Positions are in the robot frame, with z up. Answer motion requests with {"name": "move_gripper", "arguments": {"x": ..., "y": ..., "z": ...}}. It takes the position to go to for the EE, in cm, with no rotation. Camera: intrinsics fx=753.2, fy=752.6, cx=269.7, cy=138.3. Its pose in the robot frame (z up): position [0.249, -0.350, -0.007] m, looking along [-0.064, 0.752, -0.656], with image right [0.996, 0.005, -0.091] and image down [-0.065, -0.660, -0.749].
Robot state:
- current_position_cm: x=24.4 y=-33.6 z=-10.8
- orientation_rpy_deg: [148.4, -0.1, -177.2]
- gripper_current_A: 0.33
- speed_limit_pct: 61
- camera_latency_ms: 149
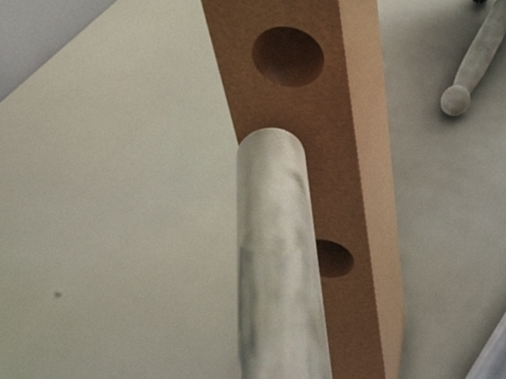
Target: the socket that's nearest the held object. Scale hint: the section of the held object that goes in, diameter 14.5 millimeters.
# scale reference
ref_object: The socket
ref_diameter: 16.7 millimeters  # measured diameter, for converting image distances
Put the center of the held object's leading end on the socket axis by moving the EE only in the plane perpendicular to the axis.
{"name": "move_gripper", "arguments": {"x": 24.4, "y": -33.6, "z": -9.9}}
